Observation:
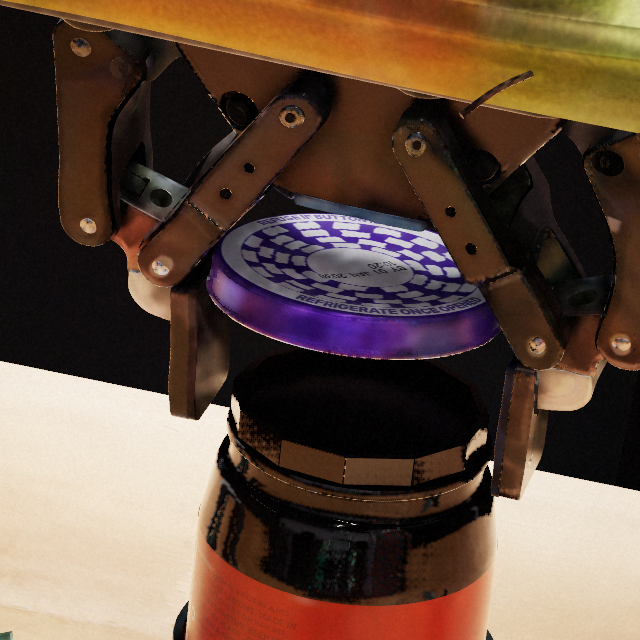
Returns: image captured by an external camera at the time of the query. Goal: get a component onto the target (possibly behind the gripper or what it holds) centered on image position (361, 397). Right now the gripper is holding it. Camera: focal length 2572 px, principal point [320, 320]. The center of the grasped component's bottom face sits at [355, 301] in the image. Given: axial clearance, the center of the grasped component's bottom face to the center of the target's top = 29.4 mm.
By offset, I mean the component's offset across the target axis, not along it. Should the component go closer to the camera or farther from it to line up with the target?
Farther
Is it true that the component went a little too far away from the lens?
No
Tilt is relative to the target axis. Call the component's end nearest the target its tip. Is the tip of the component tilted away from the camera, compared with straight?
No
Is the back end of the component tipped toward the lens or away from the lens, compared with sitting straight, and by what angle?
Away from the lens, 4°
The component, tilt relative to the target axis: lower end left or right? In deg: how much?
1° left
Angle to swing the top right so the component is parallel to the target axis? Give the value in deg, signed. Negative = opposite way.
-1
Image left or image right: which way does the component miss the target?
Image left
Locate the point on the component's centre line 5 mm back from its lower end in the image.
[358, 280]
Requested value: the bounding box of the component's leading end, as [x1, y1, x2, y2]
[206, 247, 504, 360]
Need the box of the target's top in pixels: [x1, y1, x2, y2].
[233, 341, 487, 459]
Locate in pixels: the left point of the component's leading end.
[206, 281]
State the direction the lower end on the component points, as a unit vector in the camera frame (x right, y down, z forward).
[-0.12, 0.92, 0.37]
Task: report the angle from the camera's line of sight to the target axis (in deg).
63
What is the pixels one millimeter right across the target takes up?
4.3
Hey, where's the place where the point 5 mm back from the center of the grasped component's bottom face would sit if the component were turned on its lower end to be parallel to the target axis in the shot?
[357, 280]
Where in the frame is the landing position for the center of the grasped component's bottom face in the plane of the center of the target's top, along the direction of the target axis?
[342, 417]
